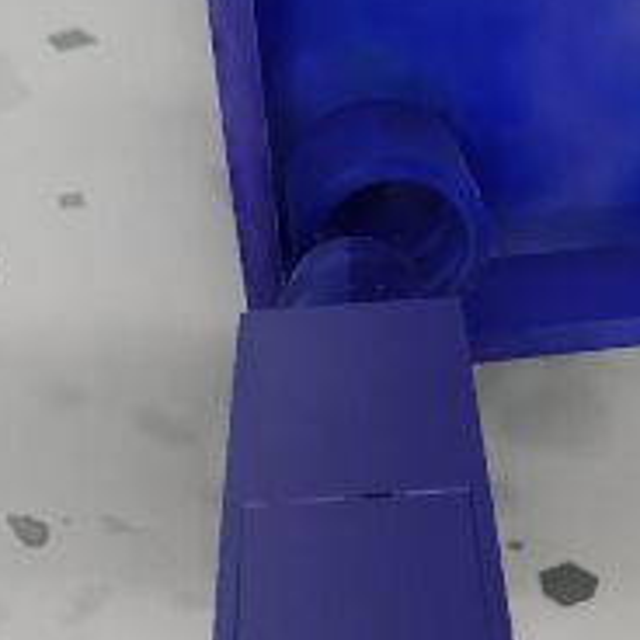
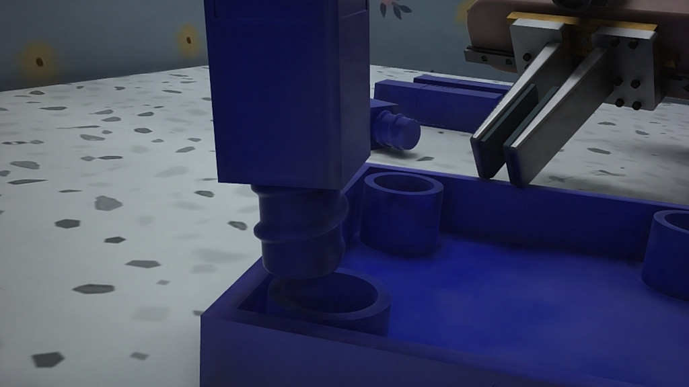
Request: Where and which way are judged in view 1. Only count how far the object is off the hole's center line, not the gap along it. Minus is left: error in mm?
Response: -7.5 mm
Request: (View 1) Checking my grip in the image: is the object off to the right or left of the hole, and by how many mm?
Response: Left, 7.5 mm
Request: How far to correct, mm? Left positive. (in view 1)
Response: -7.5 mm
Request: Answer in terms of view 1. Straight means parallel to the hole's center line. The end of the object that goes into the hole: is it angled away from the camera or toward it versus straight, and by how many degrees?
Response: Toward the camera, 1.8°
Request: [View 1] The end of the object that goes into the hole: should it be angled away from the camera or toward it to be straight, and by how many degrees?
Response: Away from the camera, 1.8°
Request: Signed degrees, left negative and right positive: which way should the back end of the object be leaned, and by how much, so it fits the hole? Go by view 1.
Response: +5.1°
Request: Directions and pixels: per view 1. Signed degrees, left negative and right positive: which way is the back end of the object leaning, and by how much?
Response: -5.1°
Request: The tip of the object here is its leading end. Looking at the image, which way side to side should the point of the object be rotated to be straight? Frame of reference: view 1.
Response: Left
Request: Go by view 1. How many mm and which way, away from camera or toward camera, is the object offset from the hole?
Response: 1.4 mm away from the camera.
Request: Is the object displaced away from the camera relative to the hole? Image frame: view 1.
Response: Yes
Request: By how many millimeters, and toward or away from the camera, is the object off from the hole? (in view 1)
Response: 1.4 mm away from the camera.
